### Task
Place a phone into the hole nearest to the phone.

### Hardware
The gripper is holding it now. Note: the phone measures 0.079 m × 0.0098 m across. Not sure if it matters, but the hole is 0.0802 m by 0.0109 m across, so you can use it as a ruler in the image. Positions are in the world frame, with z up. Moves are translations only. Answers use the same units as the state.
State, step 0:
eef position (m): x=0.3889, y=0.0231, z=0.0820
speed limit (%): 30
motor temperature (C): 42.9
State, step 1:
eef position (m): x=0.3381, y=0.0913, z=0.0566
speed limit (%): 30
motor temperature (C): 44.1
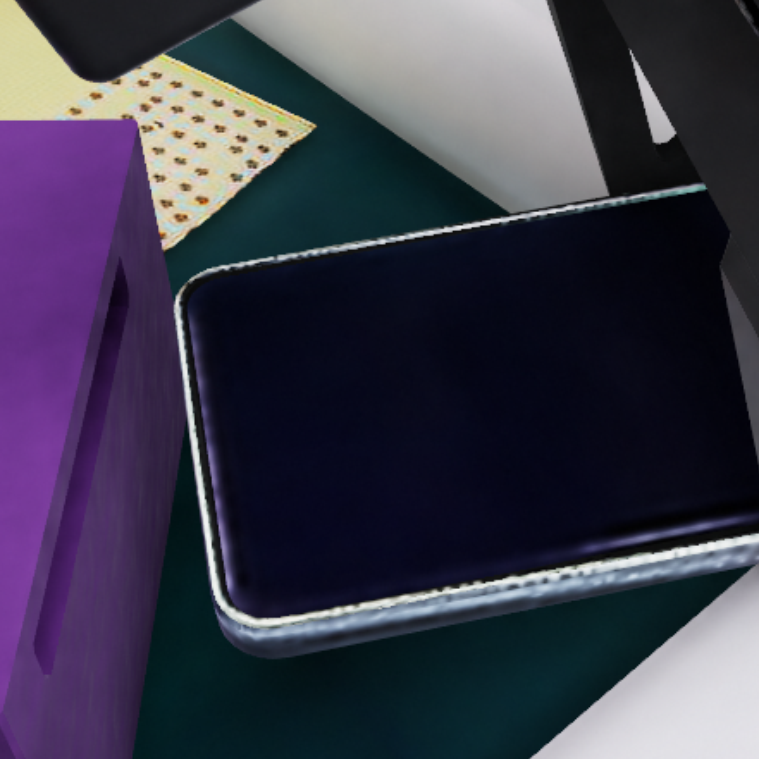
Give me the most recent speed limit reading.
30%
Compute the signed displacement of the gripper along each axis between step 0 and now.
x=-0.0508, y=0.0682, z=-0.0254
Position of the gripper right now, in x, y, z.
x=0.3381, y=0.0913, z=0.0566
